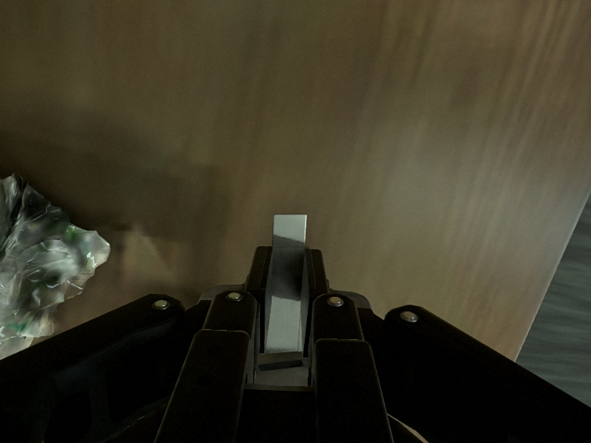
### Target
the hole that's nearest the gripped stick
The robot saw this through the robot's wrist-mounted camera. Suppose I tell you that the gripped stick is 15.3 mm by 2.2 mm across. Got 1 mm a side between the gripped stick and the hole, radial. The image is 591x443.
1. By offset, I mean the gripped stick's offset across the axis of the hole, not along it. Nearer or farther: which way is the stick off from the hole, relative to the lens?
Farther
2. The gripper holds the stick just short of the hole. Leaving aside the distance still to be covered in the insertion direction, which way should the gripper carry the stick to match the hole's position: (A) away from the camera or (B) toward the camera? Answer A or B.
B
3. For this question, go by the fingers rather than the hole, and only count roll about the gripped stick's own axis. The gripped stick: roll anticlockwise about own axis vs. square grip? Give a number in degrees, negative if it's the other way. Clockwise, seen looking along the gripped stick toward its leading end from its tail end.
13
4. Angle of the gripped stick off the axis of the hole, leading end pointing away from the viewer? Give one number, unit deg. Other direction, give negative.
-3
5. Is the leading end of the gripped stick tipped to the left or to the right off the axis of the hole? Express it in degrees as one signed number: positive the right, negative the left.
0
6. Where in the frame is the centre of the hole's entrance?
x=281, y=365
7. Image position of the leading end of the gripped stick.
x=282, y=351
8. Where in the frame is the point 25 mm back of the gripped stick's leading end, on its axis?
x=286, y=292
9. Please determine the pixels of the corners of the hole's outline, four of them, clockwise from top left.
x=257, y=364, x=301, y=359, x=304, y=366, x=259, y=371
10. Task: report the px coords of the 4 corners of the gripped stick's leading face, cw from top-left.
x=263, y=351, x=301, y=348, x=302, y=351, x=263, y=354
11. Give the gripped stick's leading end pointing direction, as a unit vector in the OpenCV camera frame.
[-0.06, 0.96, 0.27]
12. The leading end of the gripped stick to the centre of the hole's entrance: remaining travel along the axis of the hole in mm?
3.2 mm
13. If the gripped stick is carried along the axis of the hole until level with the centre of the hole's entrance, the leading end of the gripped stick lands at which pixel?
x=282, y=358
